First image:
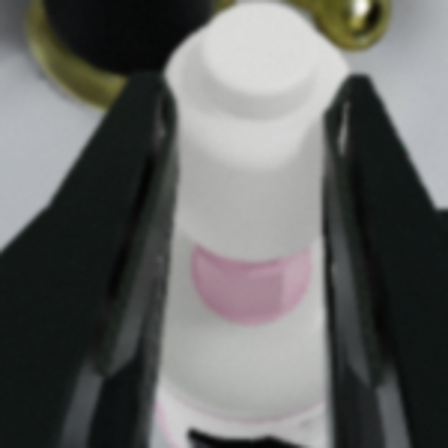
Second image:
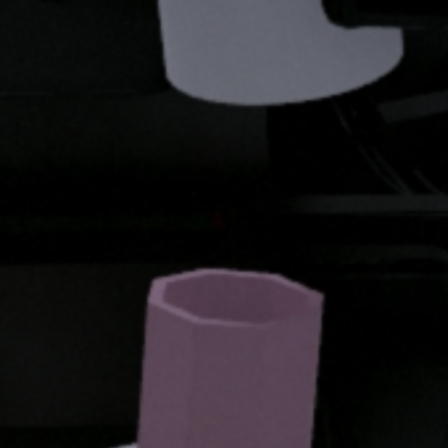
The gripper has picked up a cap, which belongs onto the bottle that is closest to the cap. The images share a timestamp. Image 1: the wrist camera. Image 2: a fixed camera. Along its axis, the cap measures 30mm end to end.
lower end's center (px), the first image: x=253, y=184
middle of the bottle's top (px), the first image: x=250, y=223
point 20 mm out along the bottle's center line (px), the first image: x=248, y=170
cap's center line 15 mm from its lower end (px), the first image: x=256, y=117
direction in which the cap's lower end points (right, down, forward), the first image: [-0.01, 0.64, 0.76]
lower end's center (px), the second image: x=284, y=60
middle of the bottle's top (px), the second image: x=237, y=297
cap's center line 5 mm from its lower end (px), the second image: x=279, y=13
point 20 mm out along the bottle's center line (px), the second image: x=252, y=107
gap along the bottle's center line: 24.3 mm
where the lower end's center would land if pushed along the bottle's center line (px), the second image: x=265, y=291
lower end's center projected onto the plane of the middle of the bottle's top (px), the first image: x=254, y=246
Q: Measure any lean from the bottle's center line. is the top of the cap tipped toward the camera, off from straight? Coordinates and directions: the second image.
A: yes
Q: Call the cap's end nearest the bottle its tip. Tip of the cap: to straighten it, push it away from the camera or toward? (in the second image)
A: Toward
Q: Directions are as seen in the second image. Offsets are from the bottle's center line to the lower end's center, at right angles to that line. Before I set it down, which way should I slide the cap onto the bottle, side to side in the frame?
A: Left
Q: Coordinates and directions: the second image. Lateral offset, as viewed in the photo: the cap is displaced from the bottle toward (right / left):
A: Right
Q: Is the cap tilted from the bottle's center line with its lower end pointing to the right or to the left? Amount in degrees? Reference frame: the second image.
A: 10° right
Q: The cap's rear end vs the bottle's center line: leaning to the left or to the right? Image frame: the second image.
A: left
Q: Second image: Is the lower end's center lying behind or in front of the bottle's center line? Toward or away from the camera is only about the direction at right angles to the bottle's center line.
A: behind
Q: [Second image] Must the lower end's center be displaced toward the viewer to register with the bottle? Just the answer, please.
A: yes
